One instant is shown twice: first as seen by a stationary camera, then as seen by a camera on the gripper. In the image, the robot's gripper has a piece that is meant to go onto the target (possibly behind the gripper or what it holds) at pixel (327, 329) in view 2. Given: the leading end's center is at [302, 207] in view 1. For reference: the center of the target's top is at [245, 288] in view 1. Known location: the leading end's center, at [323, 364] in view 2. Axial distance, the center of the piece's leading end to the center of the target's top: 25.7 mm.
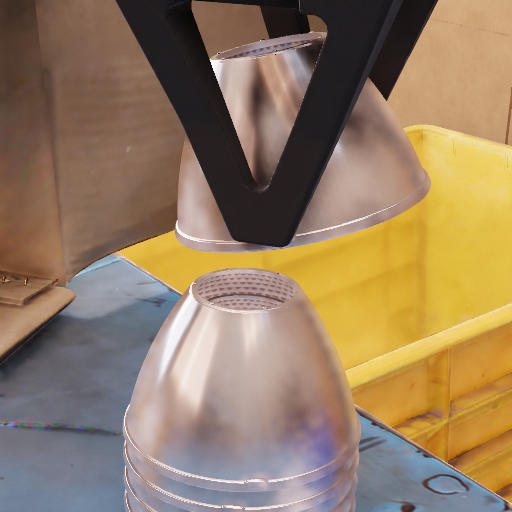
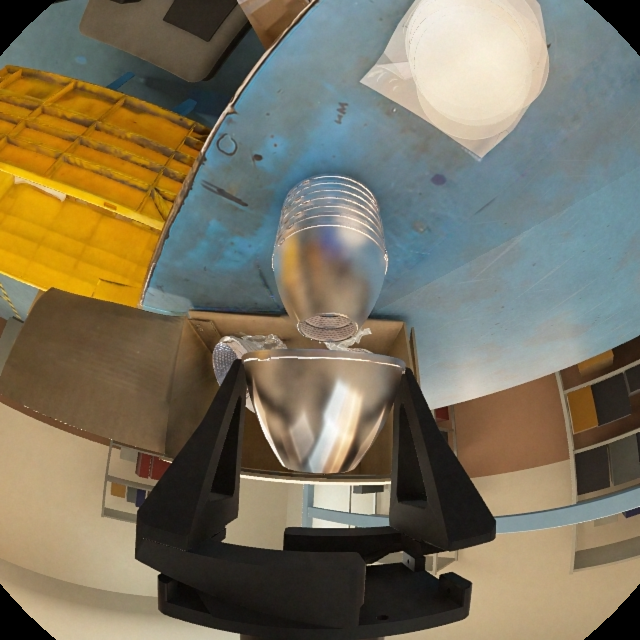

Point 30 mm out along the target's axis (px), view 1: [248, 188]
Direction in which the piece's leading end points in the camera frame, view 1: [0.21, 0.93, 0.29]
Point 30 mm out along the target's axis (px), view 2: [325, 383]
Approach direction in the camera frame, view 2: [0.04, -0.86, 0.51]
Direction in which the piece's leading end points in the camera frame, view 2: [0.05, -0.96, 0.28]
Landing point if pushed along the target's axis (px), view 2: [325, 314]
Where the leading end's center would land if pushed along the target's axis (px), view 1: [298, 292]

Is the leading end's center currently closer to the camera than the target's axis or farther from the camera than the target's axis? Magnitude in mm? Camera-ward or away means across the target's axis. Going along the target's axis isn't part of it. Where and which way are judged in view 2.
15.0 mm closer

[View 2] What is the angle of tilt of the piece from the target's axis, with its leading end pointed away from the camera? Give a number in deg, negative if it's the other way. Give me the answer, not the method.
-14.3
